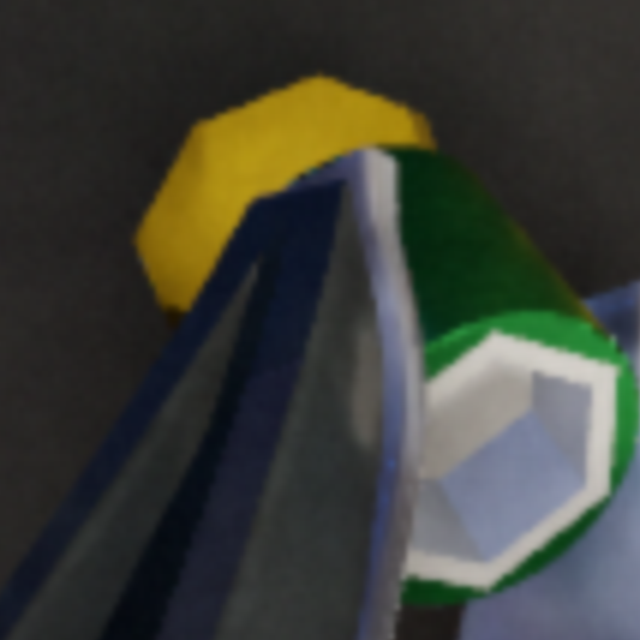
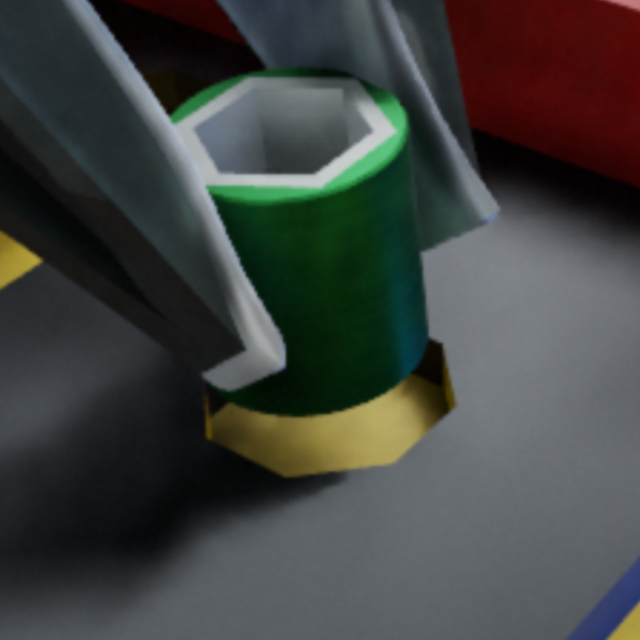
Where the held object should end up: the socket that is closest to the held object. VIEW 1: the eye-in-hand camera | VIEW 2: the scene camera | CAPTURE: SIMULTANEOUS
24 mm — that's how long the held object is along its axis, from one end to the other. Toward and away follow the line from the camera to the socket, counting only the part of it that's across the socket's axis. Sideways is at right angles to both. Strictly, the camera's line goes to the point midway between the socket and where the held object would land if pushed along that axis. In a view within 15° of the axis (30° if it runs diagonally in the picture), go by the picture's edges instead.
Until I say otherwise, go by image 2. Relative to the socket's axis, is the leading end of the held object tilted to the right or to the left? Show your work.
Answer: Leading end at (313, 342)
20 mm back along its center line: (288, 167)
If it were straight, that would be at (294, 165)
The difference has a component of 6.7 px to the left
At about 11.36 px/mm, that's 6.7 / 11.36 = 0.6 mm
Its tail end leans asin(0.6 / 20) = 2° that way, so its leading end points to the right
=> right
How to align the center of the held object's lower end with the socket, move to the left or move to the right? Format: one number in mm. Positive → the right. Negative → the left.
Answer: 1.0
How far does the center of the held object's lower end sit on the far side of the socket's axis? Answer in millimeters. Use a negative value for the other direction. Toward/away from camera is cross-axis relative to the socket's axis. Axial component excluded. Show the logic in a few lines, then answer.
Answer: Image 2: leading end at (313, 342), socket at (328, 388)
Image 1: leading end at (367, 273), socket at (301, 226)
Let g be the gap along the axis, d the offset away from image 2's camera, and s the offset to the right in image 2
s ≈ -1.0 mm
In image 2 it looks 4.6 mm out along the axis: 0.77 g + 0.64 d = 4.6
In image 1 it looks 2.4 mm across the axis (right is positive): -0.98 d + 0.18 s = 2.4
Solving: g = 8.2 mm, d = -2.6 mm
=> -2.6
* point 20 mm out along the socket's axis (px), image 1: (382, 362)
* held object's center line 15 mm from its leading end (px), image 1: (439, 385)
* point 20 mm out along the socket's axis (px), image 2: (311, 222)
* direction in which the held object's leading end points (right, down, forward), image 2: [0.03, 0.80, 0.60]
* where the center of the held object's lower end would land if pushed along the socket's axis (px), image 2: (320, 406)
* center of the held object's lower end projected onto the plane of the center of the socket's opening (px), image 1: (335, 223)
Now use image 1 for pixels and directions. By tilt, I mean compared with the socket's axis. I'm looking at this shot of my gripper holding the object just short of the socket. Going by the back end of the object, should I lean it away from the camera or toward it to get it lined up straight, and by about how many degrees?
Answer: Toward the camera, 2°
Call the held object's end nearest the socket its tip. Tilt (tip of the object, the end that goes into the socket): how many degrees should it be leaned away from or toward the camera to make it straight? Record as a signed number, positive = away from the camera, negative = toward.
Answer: 2°
